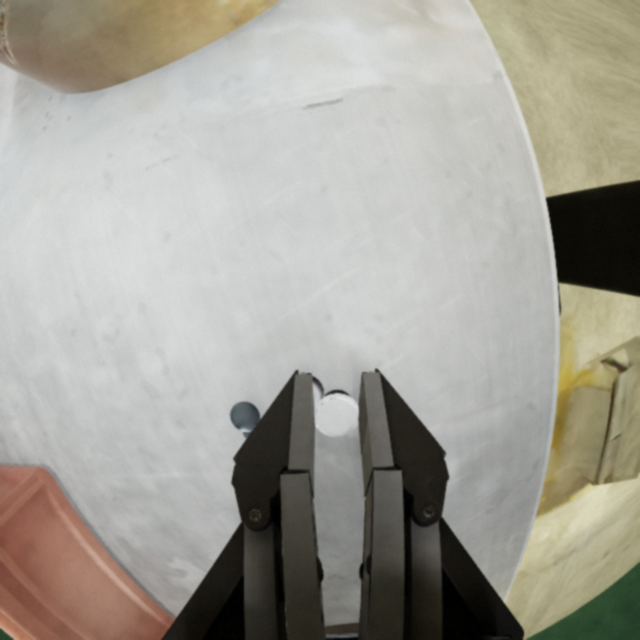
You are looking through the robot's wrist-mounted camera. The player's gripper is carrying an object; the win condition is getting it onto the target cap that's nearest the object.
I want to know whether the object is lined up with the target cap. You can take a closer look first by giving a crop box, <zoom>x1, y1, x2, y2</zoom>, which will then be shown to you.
<zoom>220, 310, 410, 500</zoom>
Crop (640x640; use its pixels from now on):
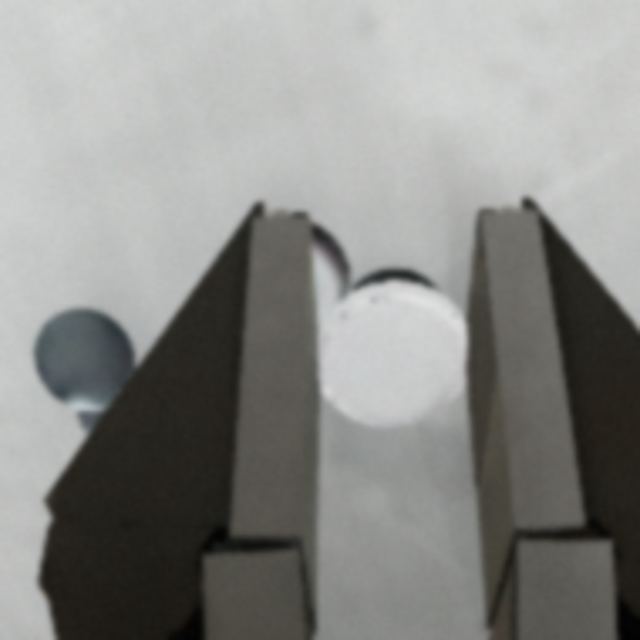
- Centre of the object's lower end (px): (392, 352)
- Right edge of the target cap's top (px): (351, 282)
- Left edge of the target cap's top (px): (216, 286)
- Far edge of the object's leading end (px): (393, 418)
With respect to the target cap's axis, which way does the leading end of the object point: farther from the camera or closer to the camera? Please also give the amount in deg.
0°
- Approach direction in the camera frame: [-0.02, -0.19, 0.98]
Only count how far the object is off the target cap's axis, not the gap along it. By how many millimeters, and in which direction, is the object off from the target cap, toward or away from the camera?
2 mm toward the camera
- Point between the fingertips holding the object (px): (394, 298)
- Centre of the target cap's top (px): (283, 284)
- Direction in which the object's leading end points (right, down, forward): [-0.03, -0.19, 0.98]
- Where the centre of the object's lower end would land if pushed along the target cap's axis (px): (381, 271)
